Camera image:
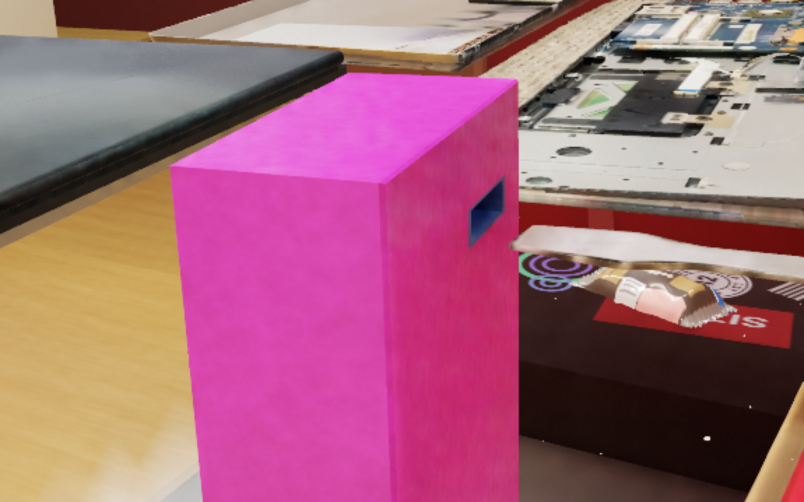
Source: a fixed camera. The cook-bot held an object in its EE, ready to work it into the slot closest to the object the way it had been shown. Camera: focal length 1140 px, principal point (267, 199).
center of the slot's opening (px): (487, 210)
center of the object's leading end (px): (516, 236)
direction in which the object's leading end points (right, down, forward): [-0.89, -0.10, 0.45]
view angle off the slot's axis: 74°
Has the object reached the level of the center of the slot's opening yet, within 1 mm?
no
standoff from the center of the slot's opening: 8 mm
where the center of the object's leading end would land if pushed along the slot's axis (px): (466, 231)
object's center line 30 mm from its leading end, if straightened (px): (727, 257)
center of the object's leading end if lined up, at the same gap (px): (535, 215)
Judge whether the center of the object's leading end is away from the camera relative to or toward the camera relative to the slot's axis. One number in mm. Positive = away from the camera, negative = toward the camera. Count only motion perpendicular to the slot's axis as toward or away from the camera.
-10
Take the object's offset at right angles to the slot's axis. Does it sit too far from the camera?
No.
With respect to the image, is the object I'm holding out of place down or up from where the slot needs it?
down
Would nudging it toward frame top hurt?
No
